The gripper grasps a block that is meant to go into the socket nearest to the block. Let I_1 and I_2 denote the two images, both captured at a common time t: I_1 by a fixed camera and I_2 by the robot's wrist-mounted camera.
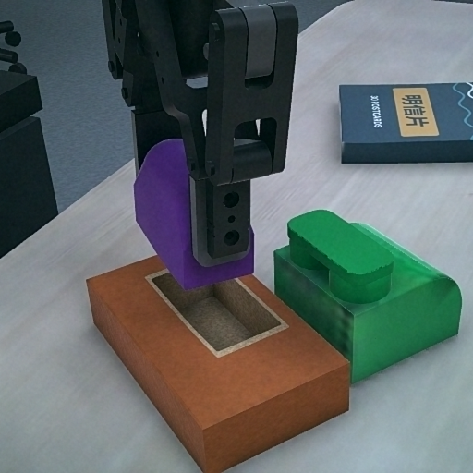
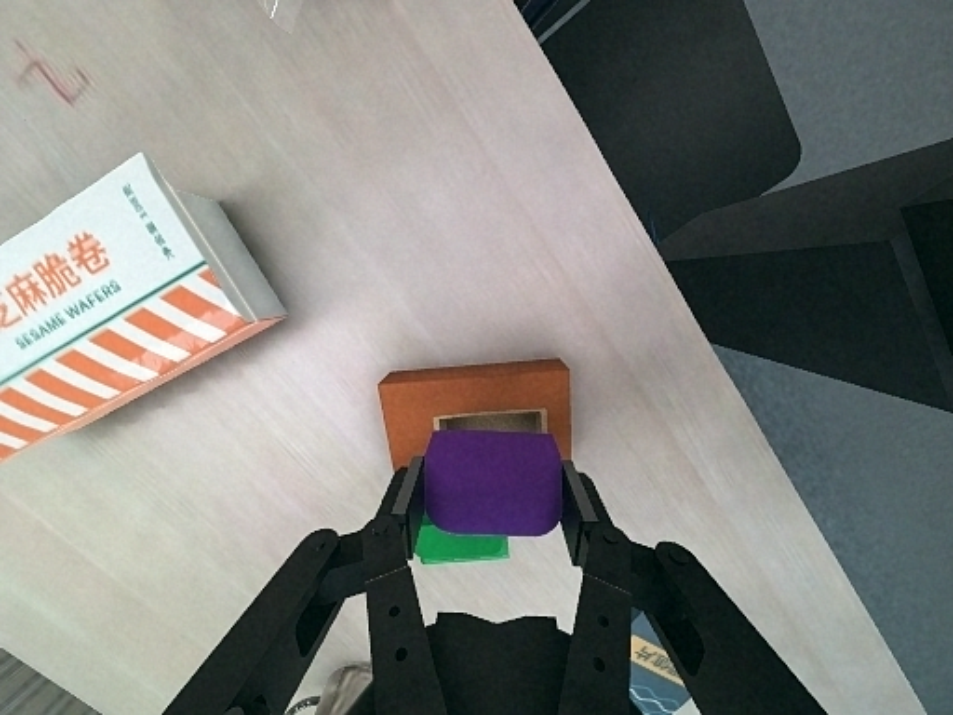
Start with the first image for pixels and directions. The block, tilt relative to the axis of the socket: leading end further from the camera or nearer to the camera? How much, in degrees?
1.2 degrees nearer
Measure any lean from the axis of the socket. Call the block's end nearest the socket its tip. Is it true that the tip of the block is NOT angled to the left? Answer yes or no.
no
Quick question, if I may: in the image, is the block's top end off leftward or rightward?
It is off 3.7° rightward.
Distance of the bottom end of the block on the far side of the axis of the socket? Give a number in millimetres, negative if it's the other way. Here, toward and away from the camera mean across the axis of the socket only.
-3.1
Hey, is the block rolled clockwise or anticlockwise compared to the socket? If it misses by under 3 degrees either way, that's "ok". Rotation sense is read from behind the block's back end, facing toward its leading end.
Clockwise
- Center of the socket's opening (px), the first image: (212, 300)
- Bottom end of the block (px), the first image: (191, 247)
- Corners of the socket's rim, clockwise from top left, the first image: (149, 279), (210, 256), (282, 324), (215, 352)
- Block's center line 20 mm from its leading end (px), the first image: (190, 206)
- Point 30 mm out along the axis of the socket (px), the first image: (208, 245)
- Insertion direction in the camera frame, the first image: [0.05, 0.85, 0.53]
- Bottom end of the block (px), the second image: (491, 455)
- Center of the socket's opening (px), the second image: (491, 438)
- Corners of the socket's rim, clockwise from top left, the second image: (438, 418), (541, 410), (543, 457), (444, 463)
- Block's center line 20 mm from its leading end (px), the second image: (492, 482)
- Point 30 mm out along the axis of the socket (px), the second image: (492, 466)
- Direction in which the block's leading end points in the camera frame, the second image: [0.03, -0.32, 0.95]
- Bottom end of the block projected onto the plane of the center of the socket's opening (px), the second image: (490, 426)
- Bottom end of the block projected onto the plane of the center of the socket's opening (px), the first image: (196, 306)
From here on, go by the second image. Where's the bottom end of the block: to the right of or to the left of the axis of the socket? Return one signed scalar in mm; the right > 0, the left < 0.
-0.1
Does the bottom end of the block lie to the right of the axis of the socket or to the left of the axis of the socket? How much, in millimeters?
0.1 mm left
